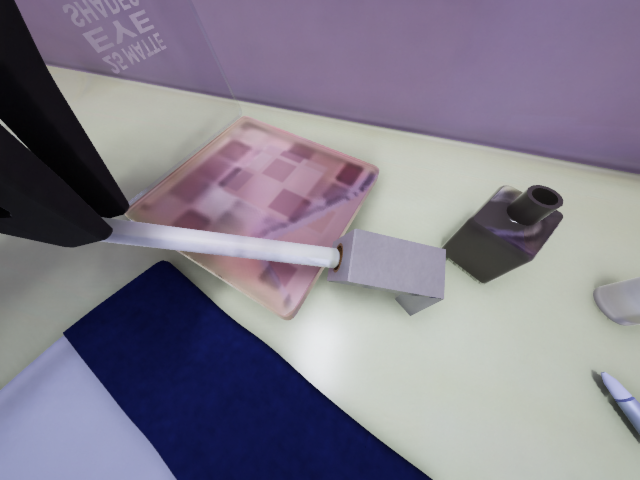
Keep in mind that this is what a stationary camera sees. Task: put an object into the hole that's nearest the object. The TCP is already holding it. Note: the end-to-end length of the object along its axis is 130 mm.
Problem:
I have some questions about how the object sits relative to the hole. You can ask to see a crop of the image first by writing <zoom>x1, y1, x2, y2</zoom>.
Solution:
<zoom>270, 210, 380, 320</zoom>
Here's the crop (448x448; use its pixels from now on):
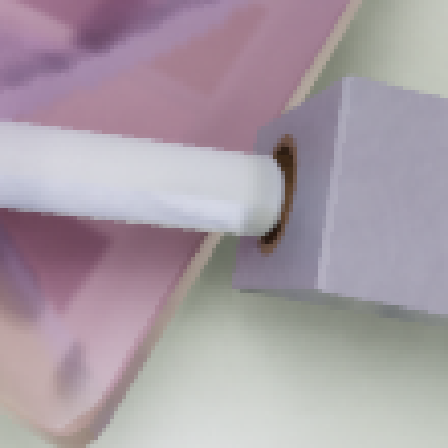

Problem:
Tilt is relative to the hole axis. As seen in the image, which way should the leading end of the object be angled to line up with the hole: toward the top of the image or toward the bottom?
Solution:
bottom
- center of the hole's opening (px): (275, 194)
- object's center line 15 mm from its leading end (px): (111, 177)
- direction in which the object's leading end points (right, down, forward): [0.97, 0.13, 0.19]
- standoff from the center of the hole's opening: 0.4 mm
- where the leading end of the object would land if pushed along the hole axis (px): (280, 198)
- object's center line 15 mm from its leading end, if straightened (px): (113, 165)
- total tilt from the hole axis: 4°
